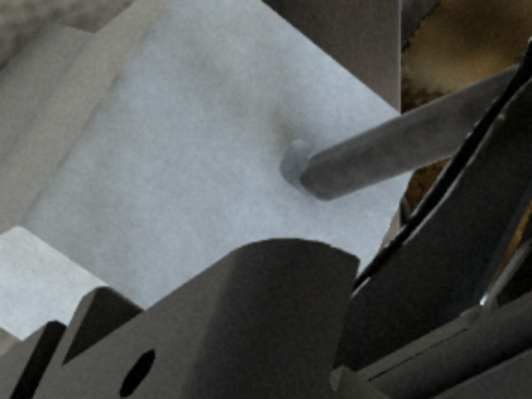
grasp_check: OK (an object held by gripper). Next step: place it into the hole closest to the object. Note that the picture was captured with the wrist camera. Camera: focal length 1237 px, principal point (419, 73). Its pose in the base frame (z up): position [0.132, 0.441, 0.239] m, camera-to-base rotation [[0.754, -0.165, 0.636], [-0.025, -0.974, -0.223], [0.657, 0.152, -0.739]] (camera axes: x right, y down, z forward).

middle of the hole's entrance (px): (304, 167)
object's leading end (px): (318, 178)
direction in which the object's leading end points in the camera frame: [-0.60, 0.28, 0.75]
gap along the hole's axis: 2.7 mm
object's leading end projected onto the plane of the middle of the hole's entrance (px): (309, 182)
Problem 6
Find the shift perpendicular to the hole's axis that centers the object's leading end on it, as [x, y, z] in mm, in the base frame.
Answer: [0.1, 2.3, -1.1]
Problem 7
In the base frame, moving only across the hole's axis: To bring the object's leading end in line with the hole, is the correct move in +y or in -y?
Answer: +y
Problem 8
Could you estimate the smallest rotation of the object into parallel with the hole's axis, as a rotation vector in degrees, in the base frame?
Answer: [-1, 0, 0]
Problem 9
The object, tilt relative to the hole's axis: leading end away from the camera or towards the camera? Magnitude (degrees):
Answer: 0°
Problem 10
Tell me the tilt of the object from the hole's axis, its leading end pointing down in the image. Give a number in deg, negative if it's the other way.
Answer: -1
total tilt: 1°
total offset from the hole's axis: 2.6 mm
